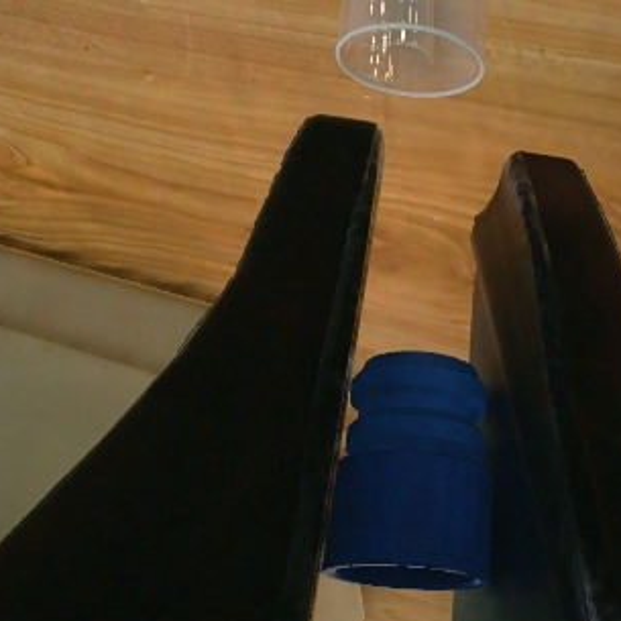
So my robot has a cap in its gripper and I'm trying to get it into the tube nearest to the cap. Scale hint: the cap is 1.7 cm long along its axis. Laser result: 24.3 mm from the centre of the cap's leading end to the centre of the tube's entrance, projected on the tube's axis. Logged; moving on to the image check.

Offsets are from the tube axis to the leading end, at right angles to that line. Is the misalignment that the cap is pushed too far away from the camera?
Yes

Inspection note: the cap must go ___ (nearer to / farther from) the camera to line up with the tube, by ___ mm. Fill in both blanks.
Nearer to, 4 mm

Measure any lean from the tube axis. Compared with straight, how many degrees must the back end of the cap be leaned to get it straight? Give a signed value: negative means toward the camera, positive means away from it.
+10°

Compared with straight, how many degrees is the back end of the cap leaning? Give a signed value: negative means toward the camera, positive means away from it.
-10°

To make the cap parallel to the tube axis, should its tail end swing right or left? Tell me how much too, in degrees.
0°
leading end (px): [421, 371]
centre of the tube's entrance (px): [410, 64]
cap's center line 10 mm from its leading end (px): [412, 491]
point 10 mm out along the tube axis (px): [399, 182]
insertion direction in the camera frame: [0.07, -0.98, 0.16]
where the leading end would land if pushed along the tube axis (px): [445, 89]
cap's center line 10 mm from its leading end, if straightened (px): [410, 494]
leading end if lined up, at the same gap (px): [383, 358]
